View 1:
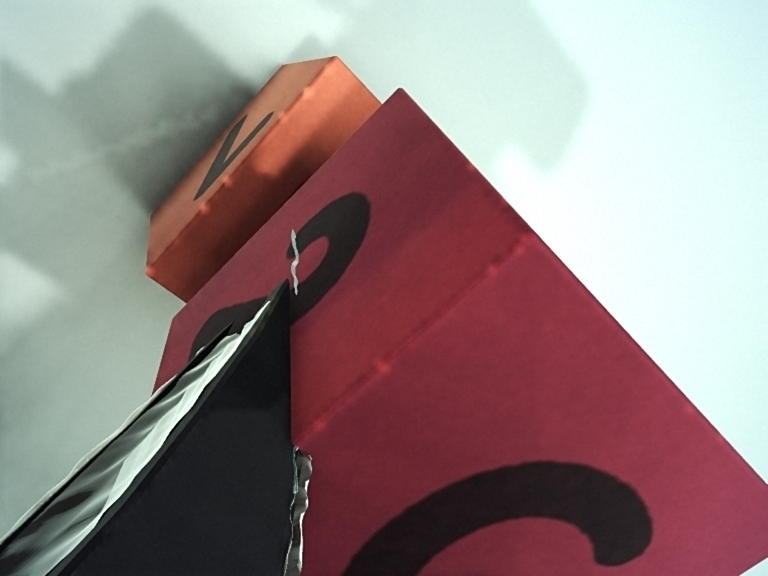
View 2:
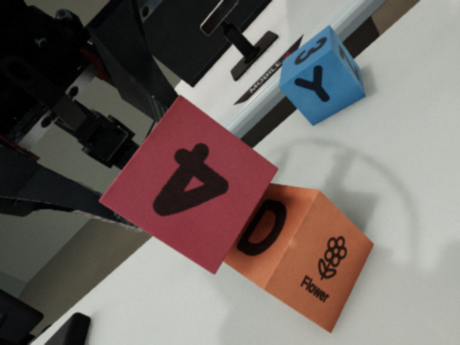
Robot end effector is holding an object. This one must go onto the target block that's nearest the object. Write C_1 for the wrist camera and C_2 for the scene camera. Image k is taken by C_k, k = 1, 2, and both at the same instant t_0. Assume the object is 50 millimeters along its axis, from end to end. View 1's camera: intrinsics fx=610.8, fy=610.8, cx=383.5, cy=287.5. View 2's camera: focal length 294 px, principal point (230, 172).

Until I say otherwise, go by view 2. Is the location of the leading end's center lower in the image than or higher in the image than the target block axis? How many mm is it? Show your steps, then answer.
Leading end at (230, 216), target block at (260, 225)
Gap along the axis ≈ 16.8 mm
Pushed straight on, it lands at (253, 234)
Its miss has a component of 11.1 px toward the bottom of the picture
Scale that way ≈ 1.99 px/mm
Offset = 11.1 / 1.99 = 5.6 mm
=> 5.6 mm lower
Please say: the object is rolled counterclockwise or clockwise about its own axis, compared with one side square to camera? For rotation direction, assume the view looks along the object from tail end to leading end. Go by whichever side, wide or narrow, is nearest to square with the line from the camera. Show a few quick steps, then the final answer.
Across its leading end, its midline runs from (201, 262) to (256, 174)
Square to the camera, that would run from (200, 261) to (259, 173)
So it's rolled about 8° counterclockwise
=> counterclockwise
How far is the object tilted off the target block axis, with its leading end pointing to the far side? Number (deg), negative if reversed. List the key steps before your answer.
If it were straight, the object would be seen about 60° from end-on
It's seen about 74° from end-on
Its tail end leans 74 - 60 = 14° to the far side, so its leading end points to the near side
=> -14
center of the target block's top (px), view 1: (345, 255)
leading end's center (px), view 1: (392, 305)
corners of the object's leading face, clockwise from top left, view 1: (399, 84), (592, 294), (387, 462), (171, 318)
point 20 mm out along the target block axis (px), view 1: (379, 287)
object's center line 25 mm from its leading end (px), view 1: (424, 402)
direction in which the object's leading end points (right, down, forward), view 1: [-0.16, -0.48, 0.86]
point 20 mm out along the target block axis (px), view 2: (232, 203)
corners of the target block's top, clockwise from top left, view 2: (258, 180), (319, 189), (263, 290), (211, 254)
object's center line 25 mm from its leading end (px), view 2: (187, 187)
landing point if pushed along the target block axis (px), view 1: (362, 276)
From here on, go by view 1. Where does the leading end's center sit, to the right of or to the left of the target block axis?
right
